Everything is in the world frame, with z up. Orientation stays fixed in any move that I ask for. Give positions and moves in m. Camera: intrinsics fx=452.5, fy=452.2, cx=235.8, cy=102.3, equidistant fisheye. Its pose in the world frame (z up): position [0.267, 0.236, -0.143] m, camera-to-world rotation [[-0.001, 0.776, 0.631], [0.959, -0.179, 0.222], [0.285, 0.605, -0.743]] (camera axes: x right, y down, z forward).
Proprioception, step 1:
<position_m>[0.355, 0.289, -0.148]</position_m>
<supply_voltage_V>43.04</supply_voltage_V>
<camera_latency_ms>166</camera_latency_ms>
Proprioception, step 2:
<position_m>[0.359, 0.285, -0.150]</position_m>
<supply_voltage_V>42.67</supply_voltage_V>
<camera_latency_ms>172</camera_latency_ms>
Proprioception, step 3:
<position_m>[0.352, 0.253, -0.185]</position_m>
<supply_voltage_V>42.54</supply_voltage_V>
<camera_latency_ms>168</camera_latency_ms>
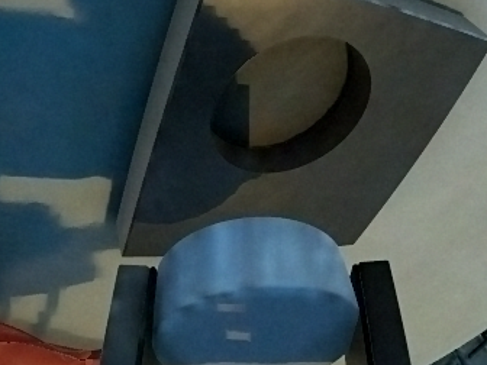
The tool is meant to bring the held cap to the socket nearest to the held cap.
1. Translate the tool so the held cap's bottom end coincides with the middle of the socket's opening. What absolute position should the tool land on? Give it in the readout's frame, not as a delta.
[0.335, 0.273, -0.215]
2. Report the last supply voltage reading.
42.54 V
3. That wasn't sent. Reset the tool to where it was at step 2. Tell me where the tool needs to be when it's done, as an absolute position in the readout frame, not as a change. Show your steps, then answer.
Now at [0.352, 0.253, -0.185]
Move by [0.007, 0.032, 0.035]
x: 0.352 + 0.007 = 0.359
y: 0.253 + 0.032 = 0.285
z: -0.185 + 0.035 = -0.150
Answer: [0.359, 0.285, -0.150]
